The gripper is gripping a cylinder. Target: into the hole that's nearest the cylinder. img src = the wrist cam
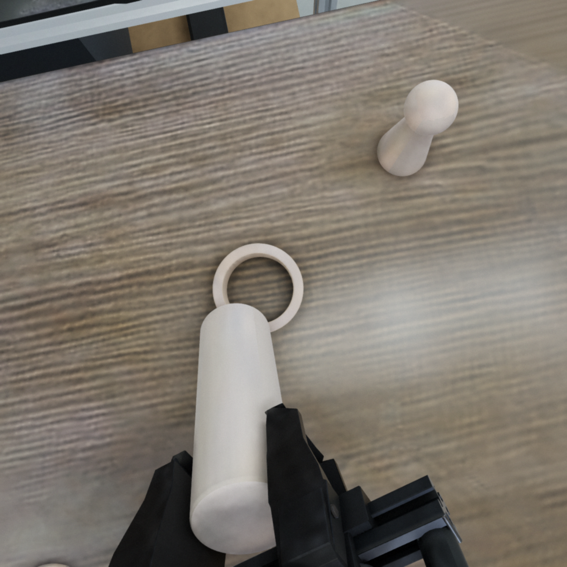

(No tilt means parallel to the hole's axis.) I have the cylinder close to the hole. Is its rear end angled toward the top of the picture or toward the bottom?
Bottom
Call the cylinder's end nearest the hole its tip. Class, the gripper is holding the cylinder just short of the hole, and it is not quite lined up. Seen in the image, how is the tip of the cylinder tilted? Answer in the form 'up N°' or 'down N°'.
up 31°
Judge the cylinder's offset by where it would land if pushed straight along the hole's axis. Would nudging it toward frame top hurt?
No
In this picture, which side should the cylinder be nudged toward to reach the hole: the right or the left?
It should be nudged toward the right.
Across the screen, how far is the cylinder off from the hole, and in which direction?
8.6 mm to the left
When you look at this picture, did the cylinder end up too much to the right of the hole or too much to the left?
left
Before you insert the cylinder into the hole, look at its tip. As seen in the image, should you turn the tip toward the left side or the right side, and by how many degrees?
The right side, 8 degrees
